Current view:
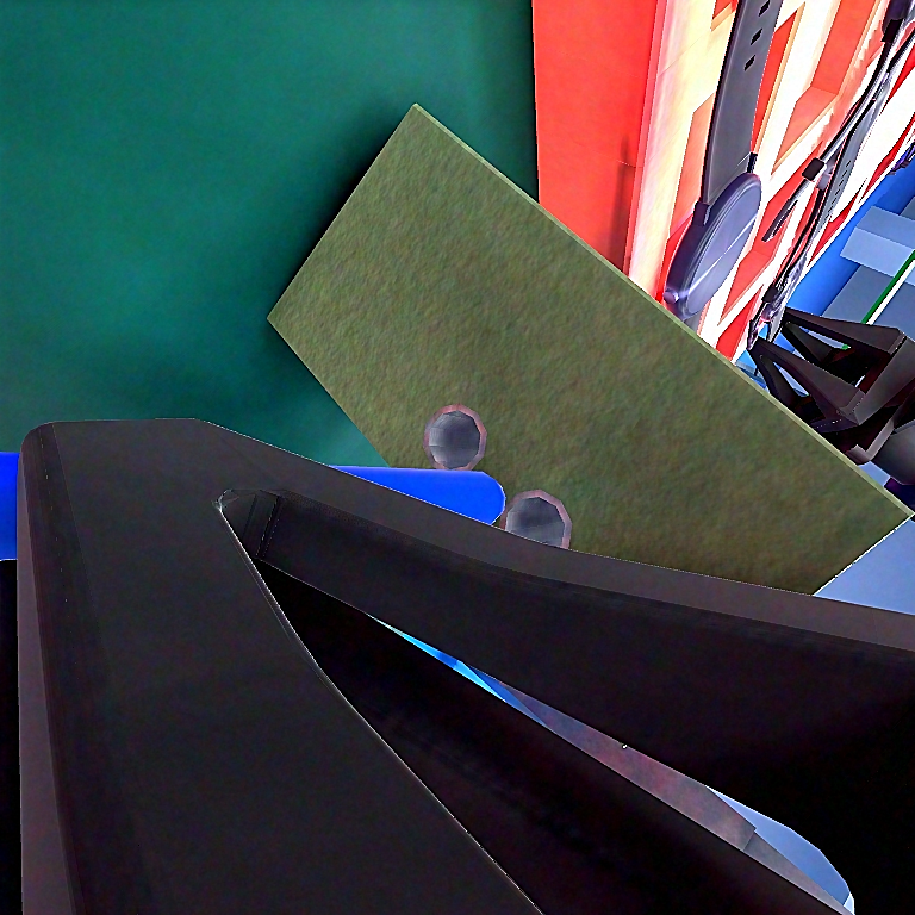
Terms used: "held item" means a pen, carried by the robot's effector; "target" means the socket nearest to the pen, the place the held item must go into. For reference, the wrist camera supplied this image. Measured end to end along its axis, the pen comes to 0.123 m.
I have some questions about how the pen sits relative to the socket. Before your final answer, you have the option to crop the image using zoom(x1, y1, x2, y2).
zoom(400, 370, 620, 590)
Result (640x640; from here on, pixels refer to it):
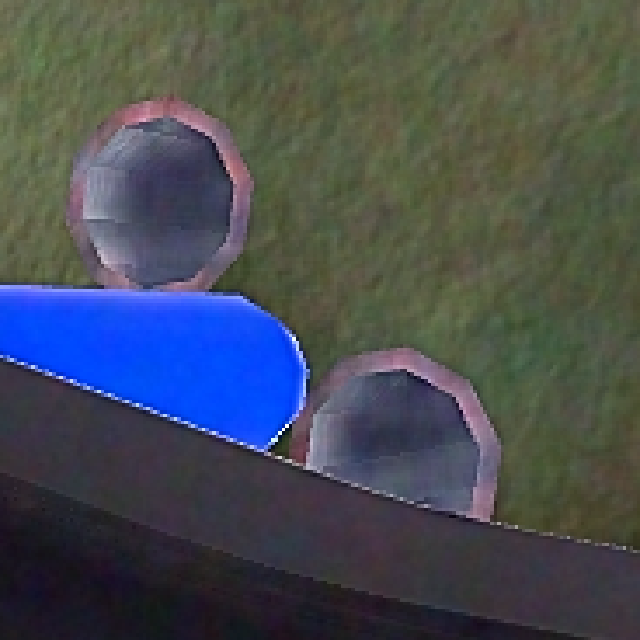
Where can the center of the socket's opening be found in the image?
[390, 460]
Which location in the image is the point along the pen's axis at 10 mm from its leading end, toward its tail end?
[114, 381]
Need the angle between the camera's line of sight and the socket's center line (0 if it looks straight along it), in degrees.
21 deg
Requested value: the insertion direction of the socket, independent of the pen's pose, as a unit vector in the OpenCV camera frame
[0.46, 0.04, 0.89]
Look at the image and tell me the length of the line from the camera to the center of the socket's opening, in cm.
9.2 cm
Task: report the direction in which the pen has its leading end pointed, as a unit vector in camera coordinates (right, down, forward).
[0.67, 0.04, 0.74]
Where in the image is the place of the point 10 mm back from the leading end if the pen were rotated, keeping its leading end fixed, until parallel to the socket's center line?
[164, 385]
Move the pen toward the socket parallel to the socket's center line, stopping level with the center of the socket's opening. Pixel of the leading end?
[333, 374]
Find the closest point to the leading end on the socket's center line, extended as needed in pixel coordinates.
[322, 473]
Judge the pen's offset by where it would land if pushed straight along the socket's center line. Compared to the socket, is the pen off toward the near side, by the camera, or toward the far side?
Toward the far side, 2.5 mm.
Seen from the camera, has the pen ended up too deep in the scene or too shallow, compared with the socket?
Too deep
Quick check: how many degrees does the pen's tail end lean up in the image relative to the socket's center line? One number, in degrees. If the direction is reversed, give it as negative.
+3
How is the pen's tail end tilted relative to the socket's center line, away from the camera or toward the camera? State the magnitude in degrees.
Away, 15 deg
